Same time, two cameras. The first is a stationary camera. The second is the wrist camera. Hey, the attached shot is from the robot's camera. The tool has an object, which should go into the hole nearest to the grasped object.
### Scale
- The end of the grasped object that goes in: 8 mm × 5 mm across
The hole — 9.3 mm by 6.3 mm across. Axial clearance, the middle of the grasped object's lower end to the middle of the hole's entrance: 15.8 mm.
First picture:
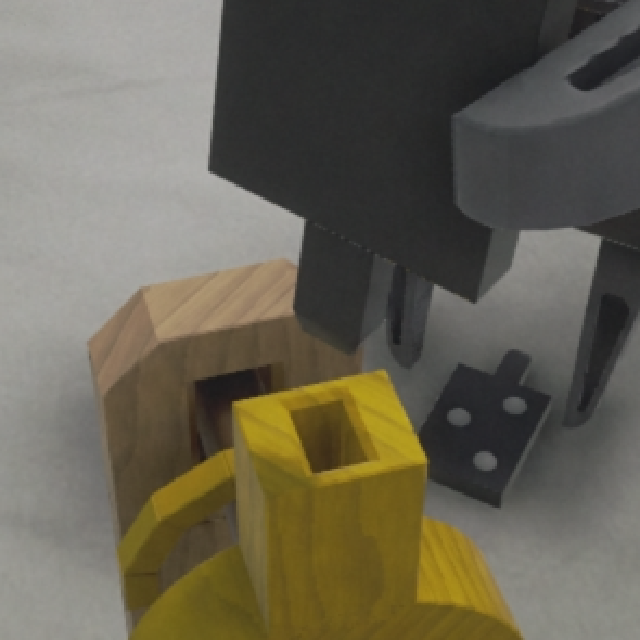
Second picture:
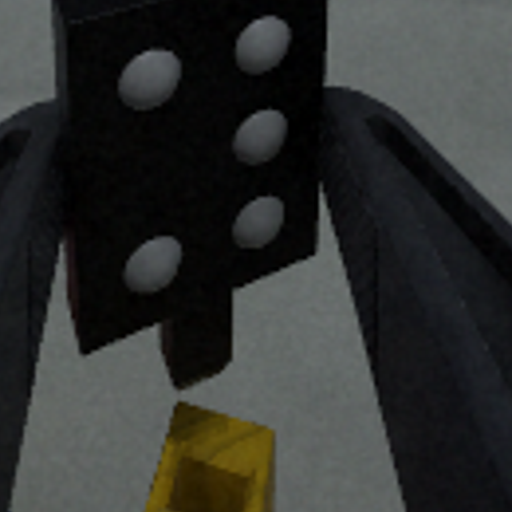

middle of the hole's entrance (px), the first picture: (327, 429)
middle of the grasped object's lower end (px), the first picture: (334, 337)
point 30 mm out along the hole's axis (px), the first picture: (330, 222)
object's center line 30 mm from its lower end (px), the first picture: (375, 84)
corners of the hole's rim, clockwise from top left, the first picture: (283, 403), (344, 389), (373, 457), (310, 472)
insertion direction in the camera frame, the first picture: [0.05, 0.77, 0.64]
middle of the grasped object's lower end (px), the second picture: (195, 370)
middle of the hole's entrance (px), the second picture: (208, 486)
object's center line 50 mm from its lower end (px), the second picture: (195, 24)
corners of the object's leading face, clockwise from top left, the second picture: (164, 365), (215, 342), (227, 374), (175, 400)
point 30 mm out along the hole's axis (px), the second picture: (207, 269)
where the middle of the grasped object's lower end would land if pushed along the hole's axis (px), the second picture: (196, 482)
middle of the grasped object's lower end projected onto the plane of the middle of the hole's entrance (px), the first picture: (332, 440)
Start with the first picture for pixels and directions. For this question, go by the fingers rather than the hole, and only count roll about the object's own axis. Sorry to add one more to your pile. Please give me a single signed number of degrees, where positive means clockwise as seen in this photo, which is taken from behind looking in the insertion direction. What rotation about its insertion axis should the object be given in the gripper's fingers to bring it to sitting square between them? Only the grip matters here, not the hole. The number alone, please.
21
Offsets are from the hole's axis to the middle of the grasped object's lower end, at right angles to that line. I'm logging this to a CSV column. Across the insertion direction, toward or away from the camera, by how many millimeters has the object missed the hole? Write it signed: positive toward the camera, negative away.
1.5
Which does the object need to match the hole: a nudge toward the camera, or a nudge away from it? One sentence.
It needs a nudge away from the camera.
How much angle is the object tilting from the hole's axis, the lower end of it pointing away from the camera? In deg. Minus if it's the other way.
-4
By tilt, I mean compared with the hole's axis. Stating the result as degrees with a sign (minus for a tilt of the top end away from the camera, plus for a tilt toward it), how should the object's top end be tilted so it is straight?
+4°
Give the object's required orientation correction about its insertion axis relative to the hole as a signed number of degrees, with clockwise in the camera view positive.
38°
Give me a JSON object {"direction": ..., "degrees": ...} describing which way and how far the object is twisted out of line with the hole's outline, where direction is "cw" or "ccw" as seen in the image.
{"direction": "ccw", "degrees": 38}
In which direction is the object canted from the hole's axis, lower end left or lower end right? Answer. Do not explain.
left
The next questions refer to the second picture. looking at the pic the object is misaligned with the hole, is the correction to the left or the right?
to the right
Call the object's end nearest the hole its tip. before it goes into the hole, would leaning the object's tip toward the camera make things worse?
no
